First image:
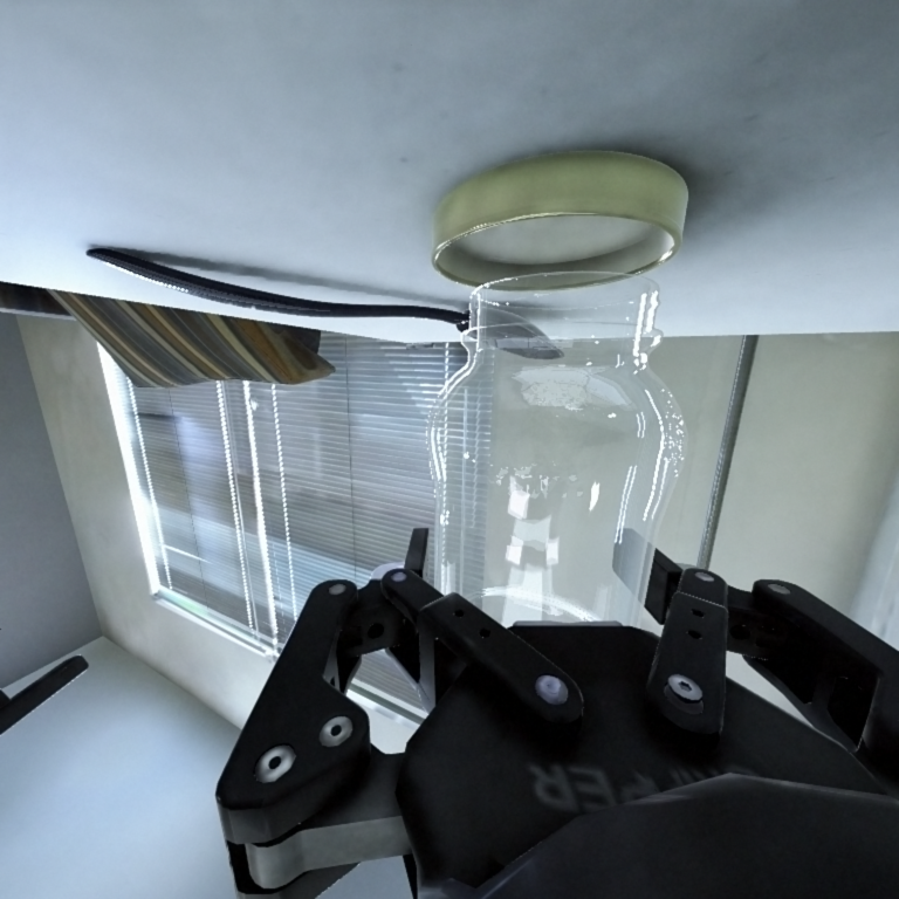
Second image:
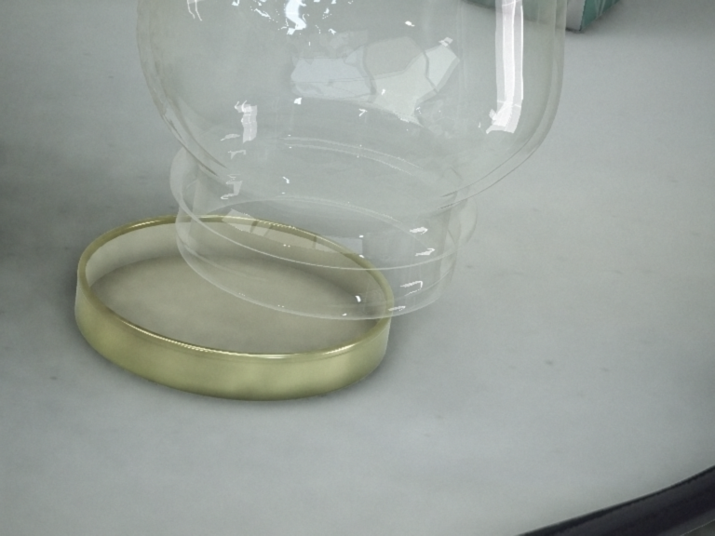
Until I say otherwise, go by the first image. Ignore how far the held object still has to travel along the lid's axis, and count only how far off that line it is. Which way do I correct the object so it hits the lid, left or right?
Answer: left

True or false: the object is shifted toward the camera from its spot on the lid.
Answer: False
